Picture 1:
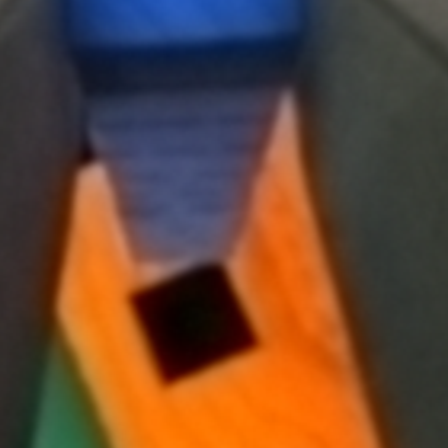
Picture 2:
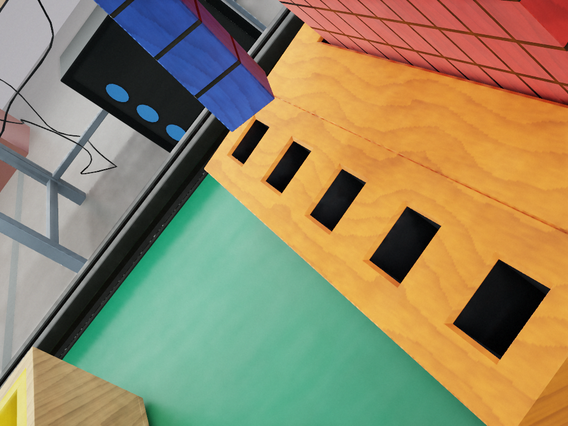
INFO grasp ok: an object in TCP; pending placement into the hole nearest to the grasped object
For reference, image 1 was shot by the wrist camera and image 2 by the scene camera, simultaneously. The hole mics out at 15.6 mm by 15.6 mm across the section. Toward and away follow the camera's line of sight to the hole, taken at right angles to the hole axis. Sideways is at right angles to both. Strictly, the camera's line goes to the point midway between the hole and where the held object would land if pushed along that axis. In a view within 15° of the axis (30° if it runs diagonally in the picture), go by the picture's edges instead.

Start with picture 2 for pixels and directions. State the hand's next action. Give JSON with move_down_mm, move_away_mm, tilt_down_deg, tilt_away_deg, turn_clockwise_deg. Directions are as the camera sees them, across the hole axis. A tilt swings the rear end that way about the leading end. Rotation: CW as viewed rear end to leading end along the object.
{"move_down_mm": 7.1, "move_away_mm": -7.4, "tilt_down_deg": 8, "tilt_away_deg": 8, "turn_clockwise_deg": -21}
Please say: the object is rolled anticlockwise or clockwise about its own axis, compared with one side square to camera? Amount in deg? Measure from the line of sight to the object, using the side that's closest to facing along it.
Clockwise, 13.9°
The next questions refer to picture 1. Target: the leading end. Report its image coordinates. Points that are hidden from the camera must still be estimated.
(179, 211)
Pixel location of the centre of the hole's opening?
(192, 319)
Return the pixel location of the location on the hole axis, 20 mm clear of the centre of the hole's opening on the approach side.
(167, 298)
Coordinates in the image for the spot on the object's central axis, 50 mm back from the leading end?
(179, 154)
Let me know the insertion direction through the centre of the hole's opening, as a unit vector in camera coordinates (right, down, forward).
[0.17, 0.34, 0.92]
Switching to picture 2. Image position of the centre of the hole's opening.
(334, 197)
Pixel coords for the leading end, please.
(249, 101)
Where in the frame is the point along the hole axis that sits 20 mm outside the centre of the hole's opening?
(279, 158)
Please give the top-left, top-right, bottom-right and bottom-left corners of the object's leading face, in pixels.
(224, 104), (265, 71), (275, 99), (232, 133)
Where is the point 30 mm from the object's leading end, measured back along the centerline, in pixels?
(168, 21)
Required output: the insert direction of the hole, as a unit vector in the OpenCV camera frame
[0.74, 0.49, 0.46]
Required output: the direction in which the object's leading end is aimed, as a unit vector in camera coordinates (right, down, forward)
[0.60, 0.54, 0.59]
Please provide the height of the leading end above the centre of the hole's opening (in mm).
32.8 mm
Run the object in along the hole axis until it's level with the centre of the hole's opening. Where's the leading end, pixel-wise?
(339, 168)
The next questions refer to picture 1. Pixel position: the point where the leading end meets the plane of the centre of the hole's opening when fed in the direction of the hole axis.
(218, 255)
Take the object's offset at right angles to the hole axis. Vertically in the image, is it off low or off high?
High
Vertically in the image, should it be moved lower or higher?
Lower
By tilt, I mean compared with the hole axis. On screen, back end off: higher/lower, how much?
Lower, 5.0°
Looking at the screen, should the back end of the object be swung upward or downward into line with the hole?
upward
